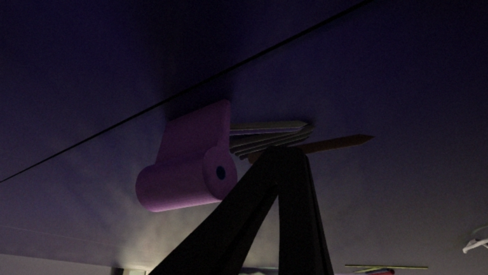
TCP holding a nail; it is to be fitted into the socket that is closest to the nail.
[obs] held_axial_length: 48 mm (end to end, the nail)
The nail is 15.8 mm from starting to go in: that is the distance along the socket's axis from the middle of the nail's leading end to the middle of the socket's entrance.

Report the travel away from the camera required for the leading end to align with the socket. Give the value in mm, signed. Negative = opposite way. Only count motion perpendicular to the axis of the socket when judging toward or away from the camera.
-1
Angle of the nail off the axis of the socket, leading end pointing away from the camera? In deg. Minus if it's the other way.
-8
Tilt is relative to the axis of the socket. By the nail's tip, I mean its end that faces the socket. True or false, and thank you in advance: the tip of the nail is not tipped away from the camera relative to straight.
True
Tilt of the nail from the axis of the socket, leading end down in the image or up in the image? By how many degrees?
Up, 4°
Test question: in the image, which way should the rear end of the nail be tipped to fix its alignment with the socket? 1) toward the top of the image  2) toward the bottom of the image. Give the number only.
1
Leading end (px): x=250, y=158
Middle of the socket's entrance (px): x=221, y=172
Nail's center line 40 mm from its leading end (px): x=350, y=141
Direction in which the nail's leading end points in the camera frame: [-0.88, 0.19, 0.43]
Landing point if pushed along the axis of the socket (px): x=220, y=166
